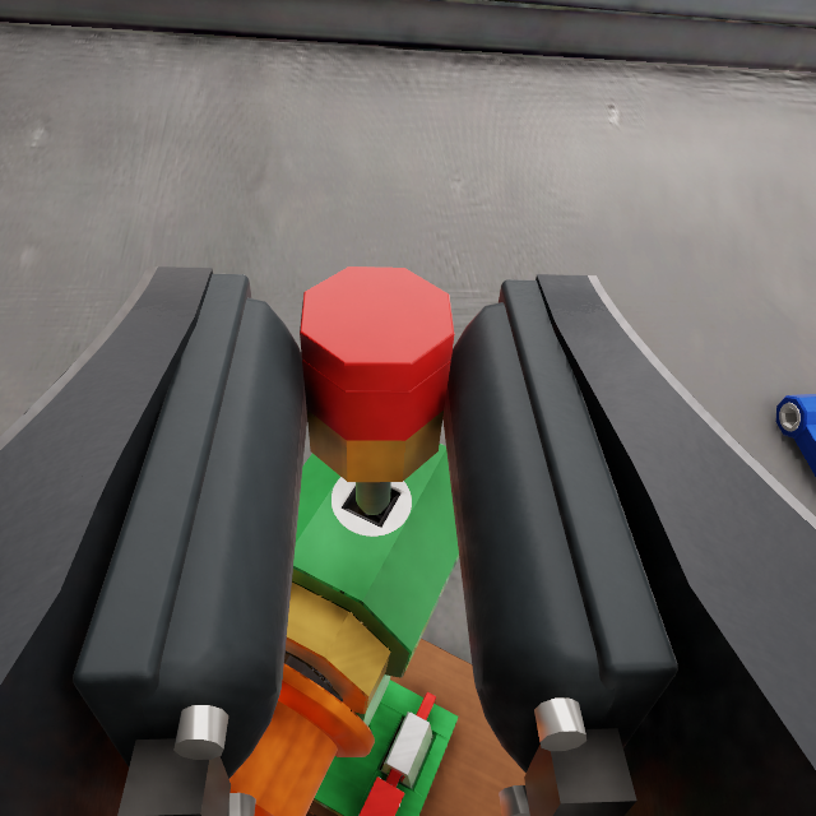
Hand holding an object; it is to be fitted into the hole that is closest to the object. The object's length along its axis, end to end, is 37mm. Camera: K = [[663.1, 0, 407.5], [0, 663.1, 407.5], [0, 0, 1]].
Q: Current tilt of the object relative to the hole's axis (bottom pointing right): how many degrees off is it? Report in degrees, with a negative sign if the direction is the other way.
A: 4
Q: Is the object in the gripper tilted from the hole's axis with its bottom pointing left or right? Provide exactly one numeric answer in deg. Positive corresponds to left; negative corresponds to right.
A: -4
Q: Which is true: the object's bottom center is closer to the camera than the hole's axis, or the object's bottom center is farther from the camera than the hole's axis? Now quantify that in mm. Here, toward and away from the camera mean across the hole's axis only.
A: Closer, 5.5 mm
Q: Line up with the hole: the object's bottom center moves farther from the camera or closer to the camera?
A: Farther
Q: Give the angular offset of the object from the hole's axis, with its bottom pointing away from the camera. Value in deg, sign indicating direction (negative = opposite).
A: -4
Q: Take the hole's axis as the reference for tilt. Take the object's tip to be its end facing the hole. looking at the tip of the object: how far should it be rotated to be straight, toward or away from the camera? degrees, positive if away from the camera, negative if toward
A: +4°
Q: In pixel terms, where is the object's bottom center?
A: (372, 505)
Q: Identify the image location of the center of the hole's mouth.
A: (371, 499)
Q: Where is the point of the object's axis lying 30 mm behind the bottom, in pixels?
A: (376, 358)
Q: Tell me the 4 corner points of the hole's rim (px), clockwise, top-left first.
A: (363, 475), (399, 492), (380, 524), (343, 506)
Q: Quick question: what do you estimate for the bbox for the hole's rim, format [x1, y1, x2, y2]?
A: [343, 475, 399, 524]
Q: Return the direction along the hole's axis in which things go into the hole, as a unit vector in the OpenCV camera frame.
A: [-0.11, 0.61, 0.78]
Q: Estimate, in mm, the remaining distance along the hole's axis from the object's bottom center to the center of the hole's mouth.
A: 7.7 mm
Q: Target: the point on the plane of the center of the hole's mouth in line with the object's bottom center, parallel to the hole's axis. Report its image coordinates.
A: (369, 530)
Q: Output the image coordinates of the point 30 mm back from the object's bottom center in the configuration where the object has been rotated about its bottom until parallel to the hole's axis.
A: (391, 372)
